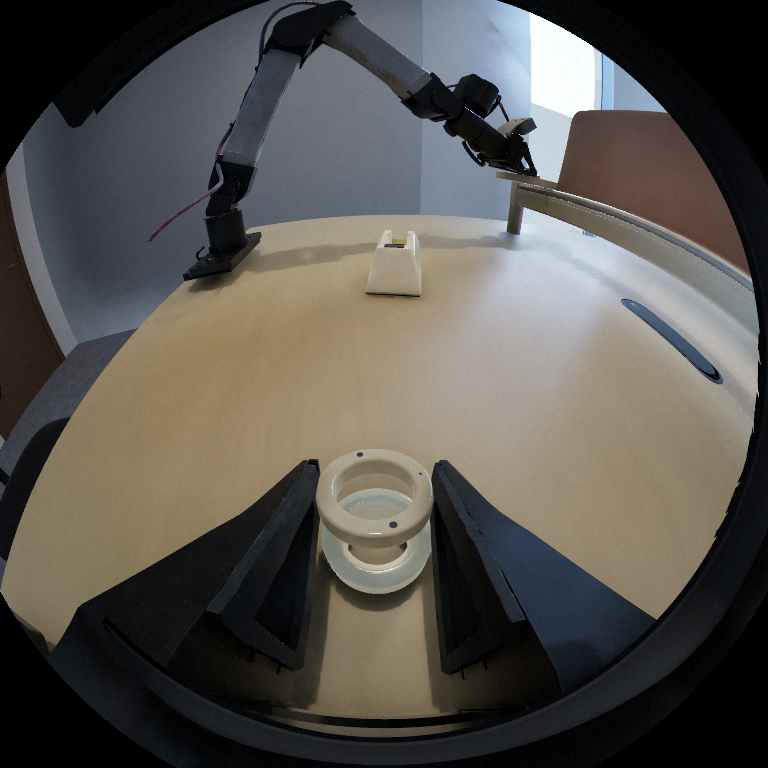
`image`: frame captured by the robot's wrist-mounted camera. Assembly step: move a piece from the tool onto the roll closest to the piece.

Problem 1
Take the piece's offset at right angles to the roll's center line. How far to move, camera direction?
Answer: 4 mm toward the camera.

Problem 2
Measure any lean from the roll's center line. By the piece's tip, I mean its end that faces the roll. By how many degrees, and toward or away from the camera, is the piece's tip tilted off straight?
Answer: 12 degrees, toward the camera.

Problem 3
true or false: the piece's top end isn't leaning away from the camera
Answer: false

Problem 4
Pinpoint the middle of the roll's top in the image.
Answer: (376, 533)

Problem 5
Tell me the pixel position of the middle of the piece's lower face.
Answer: (374, 501)

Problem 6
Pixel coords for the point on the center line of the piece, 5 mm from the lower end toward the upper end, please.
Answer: (374, 492)

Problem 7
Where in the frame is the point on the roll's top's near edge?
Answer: (380, 586)

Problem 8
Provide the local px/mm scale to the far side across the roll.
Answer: 2.3

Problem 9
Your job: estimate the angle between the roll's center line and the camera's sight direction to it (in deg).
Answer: 21°

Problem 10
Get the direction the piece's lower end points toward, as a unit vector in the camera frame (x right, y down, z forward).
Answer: [-0.01, 0.88, 0.48]

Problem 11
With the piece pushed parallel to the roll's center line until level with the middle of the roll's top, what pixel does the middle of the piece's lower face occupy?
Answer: (376, 524)
